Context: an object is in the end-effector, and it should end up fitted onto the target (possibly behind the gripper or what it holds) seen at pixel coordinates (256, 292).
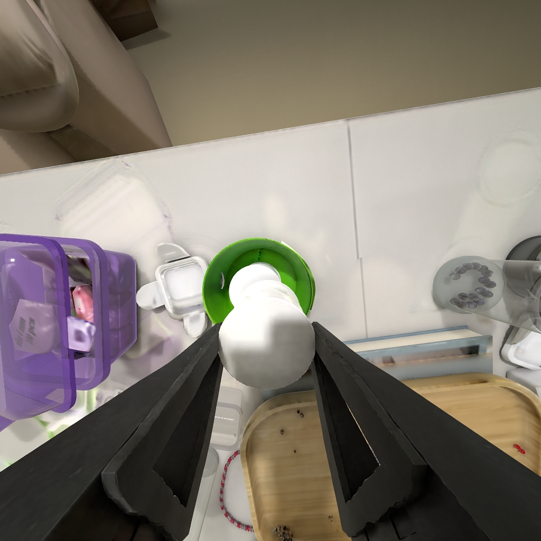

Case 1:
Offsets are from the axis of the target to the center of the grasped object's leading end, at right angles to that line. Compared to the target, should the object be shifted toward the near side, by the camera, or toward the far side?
Toward the near side, 6 mm.

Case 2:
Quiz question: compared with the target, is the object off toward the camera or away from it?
Away from it

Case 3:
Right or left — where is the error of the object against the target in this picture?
Right

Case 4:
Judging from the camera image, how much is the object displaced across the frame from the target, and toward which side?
14 mm toward the right

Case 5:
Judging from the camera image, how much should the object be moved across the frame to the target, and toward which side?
14 mm toward the left
